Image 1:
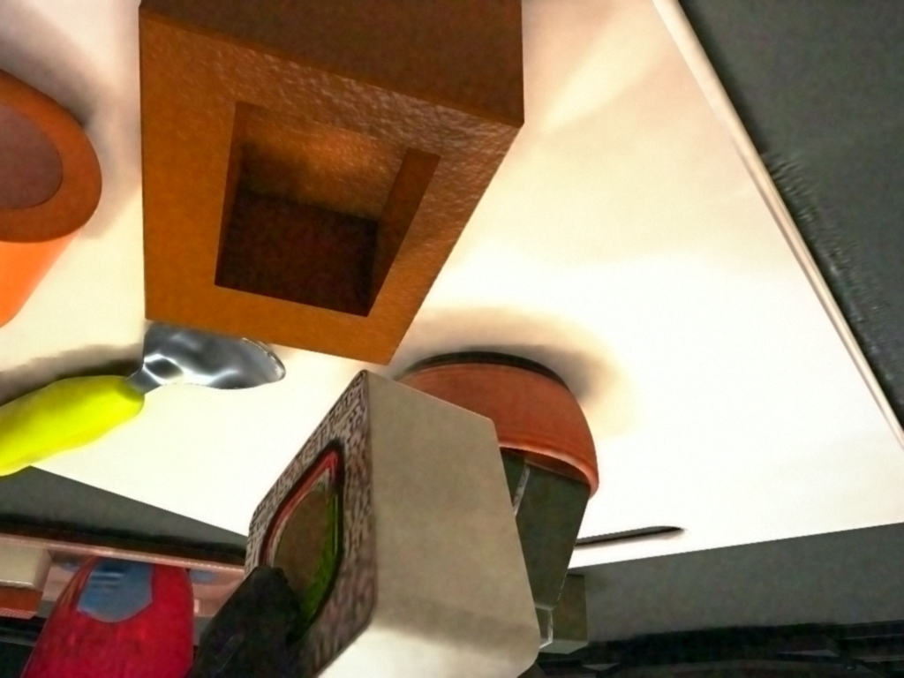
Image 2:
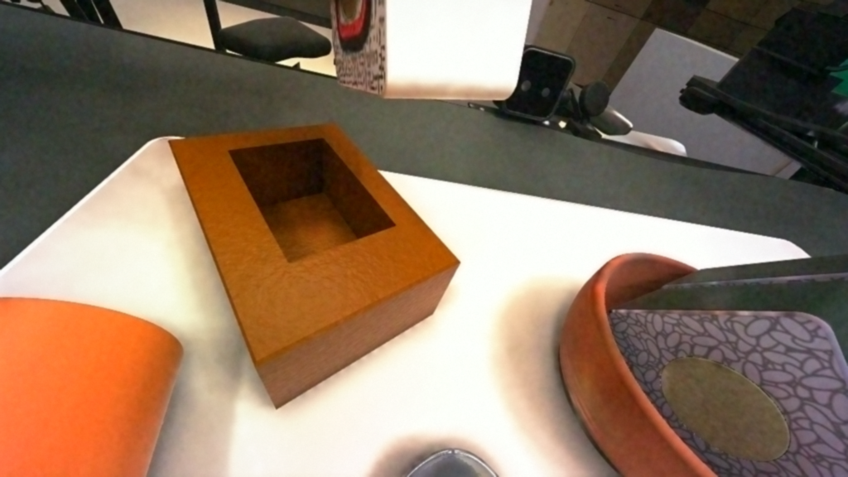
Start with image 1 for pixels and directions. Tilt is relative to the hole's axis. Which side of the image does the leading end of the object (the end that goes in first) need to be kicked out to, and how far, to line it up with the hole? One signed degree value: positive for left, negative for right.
-5°

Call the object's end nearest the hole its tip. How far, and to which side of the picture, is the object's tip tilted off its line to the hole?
5° to the left

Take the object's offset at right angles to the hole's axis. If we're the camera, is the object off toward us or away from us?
away from us

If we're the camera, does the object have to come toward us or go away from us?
toward us

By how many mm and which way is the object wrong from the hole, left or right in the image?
12.4 mm right

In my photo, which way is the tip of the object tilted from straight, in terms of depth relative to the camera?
Away from the camera

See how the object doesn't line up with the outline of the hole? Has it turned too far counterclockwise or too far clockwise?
clockwise
